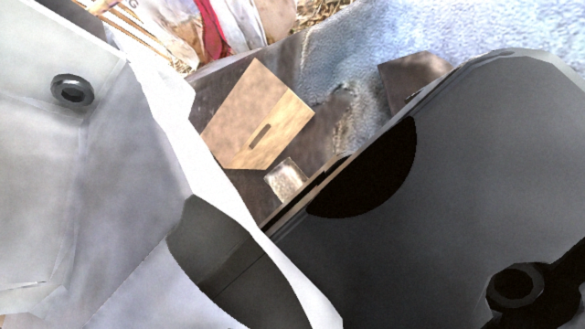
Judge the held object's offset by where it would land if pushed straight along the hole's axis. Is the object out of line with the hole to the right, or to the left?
left
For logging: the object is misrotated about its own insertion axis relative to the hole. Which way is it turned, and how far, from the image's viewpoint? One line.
clockwise 20 degrees
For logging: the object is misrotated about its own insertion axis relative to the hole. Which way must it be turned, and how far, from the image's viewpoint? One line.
counterclockwise 20 degrees
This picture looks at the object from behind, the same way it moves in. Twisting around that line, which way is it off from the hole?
Clockwise.
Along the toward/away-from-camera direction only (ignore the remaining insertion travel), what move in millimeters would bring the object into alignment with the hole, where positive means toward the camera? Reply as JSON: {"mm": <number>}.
{"mm": 8.0}
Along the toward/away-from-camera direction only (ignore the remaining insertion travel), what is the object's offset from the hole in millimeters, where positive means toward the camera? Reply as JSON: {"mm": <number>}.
{"mm": -8.0}
